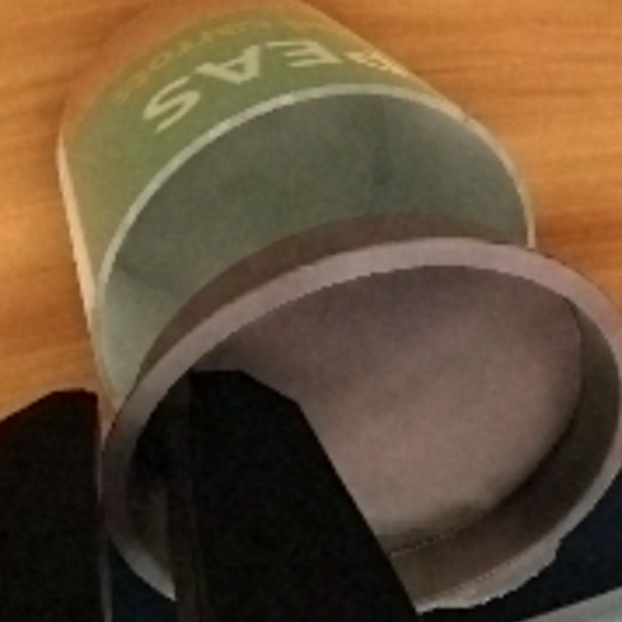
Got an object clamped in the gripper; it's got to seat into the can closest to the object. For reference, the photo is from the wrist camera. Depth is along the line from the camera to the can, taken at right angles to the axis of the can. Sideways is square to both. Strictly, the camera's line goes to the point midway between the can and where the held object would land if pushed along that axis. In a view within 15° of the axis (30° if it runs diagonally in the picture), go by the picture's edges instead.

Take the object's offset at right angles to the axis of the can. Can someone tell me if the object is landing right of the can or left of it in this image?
It's landing left of it.
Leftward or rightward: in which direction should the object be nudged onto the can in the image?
Rightward
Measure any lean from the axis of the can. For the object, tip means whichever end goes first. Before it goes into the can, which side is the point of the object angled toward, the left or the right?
It's angled toward the right.
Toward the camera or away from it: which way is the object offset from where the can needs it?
Away
